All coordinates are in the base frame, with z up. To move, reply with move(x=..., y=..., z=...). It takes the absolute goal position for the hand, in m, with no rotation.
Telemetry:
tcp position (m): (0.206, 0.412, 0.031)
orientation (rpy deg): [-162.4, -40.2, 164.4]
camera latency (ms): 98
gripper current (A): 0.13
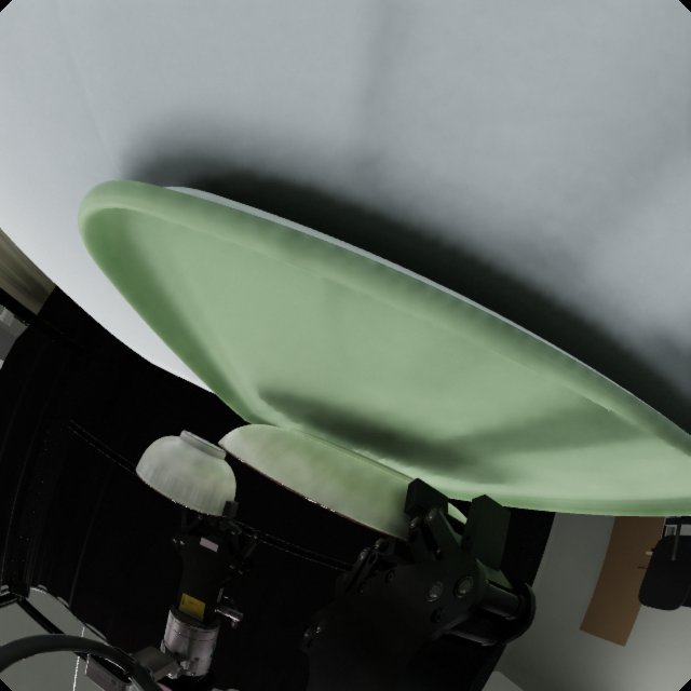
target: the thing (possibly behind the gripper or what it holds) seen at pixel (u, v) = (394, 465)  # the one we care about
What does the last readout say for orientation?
[-162.4, -40.2, 164.4]
